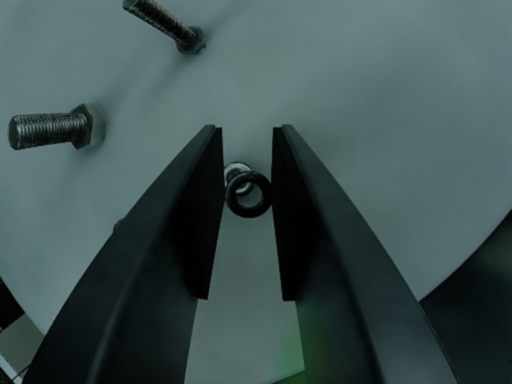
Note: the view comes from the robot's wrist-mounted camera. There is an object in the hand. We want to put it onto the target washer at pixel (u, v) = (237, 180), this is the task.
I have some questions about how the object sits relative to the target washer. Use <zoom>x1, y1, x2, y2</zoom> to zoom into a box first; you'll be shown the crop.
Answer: <zoom>200, 120, 330, 250</zoom>
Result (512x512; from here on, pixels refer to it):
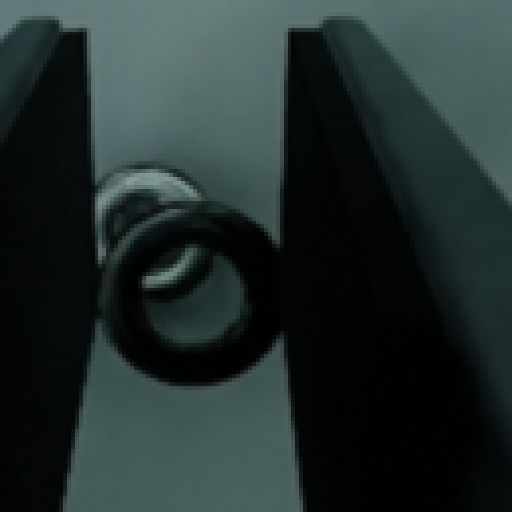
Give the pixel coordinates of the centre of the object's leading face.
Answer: [192, 292]
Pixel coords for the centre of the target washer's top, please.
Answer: [145, 236]
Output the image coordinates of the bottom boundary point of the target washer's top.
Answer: [147, 306]
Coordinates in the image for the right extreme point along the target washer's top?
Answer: [217, 238]
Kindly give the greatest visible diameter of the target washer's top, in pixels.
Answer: 143 px
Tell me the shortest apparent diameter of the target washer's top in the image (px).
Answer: 134 px
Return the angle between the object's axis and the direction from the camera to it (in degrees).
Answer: 15°
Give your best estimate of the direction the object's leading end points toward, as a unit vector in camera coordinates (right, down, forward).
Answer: [-0.01, -0.25, 0.97]
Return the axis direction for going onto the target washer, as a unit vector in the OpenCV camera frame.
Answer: [0.17, -0.25, 0.95]
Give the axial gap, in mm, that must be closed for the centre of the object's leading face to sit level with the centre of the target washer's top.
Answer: 31.7 mm
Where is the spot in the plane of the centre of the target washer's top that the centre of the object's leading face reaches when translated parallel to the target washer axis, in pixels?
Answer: [238, 231]
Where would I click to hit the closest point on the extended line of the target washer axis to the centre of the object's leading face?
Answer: [74, 296]
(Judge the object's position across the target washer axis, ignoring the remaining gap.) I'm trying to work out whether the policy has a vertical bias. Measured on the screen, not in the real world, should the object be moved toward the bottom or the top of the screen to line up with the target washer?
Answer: Bottom
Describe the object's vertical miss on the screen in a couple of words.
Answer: Too far up
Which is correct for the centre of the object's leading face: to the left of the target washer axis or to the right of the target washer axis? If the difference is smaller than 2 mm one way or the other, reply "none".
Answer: right
